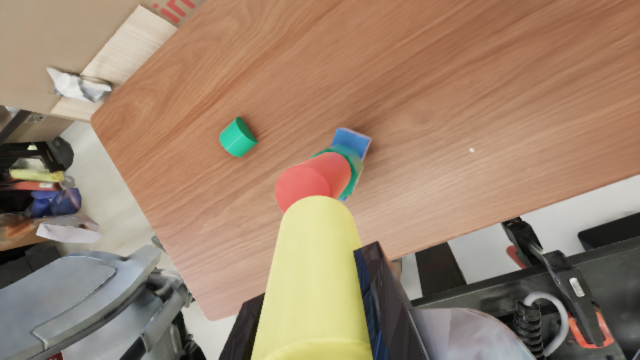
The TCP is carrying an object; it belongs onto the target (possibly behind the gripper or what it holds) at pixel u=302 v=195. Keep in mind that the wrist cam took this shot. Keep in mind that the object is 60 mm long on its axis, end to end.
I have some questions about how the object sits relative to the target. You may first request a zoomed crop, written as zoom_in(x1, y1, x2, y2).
zoom_in(140, 70, 430, 360)
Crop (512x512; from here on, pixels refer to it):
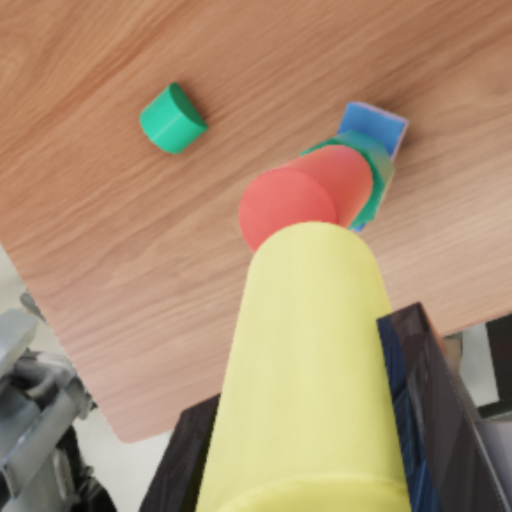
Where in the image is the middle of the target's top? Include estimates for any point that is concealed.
[286, 221]
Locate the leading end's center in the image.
[313, 280]
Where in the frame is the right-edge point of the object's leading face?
[379, 277]
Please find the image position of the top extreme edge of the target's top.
[285, 168]
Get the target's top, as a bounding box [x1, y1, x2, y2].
[237, 168, 337, 271]
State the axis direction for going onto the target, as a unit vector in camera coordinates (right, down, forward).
[0.28, -0.21, 0.94]
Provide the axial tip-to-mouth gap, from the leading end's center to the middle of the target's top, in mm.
22.0
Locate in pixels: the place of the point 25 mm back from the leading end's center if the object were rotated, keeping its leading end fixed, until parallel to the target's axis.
[273, 336]
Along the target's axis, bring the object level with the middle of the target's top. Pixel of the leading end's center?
[336, 249]
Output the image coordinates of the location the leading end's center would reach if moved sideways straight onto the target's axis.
[253, 246]
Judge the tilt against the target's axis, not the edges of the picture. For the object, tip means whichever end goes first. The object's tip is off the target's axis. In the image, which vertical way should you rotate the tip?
Down
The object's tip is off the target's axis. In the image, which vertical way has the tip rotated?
Up
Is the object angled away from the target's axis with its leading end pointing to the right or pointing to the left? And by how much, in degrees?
18.2° left
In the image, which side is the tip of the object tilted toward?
Left
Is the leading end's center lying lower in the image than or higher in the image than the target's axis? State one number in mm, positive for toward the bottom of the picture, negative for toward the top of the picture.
6.9
